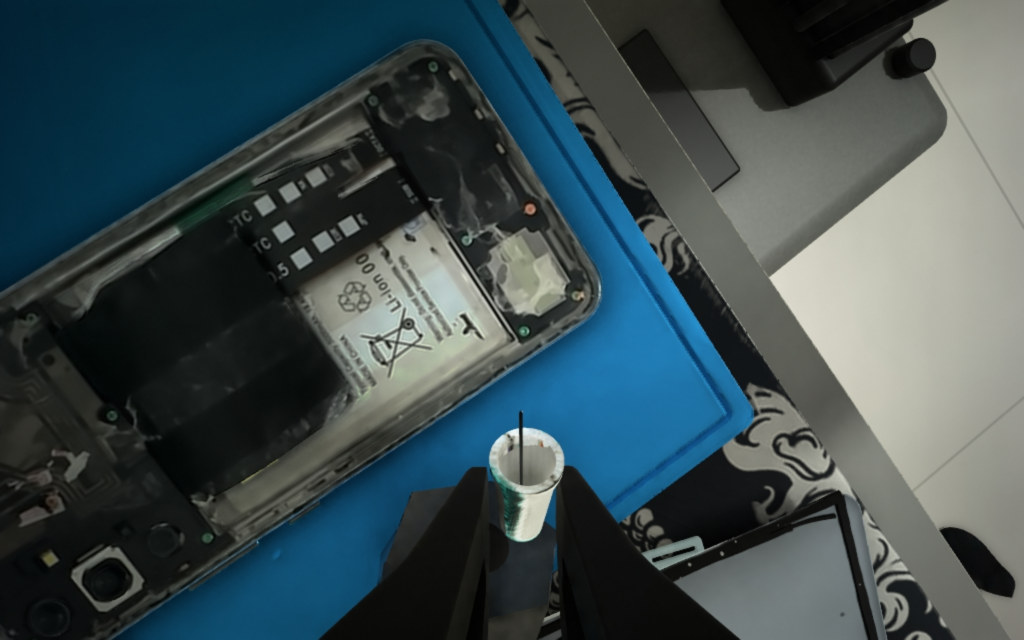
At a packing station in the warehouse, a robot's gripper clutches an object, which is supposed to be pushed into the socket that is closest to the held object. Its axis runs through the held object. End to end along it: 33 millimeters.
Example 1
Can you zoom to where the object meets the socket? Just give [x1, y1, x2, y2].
[330, 330, 640, 640]
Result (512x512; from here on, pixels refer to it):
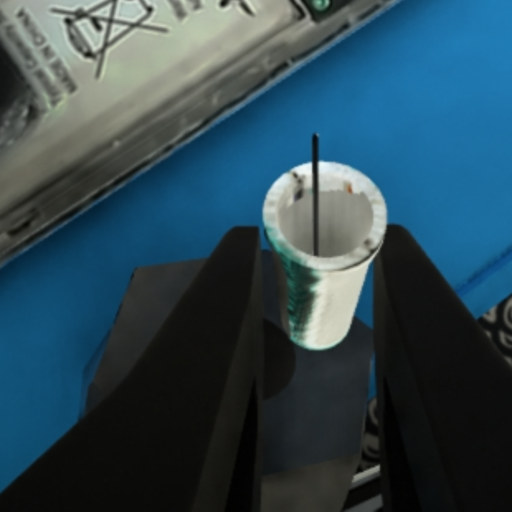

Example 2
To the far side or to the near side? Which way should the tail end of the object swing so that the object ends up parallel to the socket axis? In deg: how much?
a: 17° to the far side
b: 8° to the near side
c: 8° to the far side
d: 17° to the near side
a

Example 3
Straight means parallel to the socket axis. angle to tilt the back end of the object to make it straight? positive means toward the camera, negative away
-17°
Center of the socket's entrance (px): [241, 354]
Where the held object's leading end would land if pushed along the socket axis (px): [302, 361]
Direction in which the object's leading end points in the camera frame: [-0.02, 0.69, 0.72]

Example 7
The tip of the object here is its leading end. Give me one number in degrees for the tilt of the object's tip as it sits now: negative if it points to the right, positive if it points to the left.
-7°

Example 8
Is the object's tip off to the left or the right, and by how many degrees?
The right, 7°

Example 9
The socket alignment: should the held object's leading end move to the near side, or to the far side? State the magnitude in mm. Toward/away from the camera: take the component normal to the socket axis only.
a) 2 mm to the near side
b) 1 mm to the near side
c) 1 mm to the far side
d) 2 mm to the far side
a
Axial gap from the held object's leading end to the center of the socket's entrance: 7 mm
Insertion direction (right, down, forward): [-0.20, 0.83, 0.52]

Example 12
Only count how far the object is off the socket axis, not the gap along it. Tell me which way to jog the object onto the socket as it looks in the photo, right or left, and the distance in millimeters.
Left, 7 millimeters
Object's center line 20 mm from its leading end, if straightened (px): [358, 184]
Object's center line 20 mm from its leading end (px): [323, 222]
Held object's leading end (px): [316, 319]
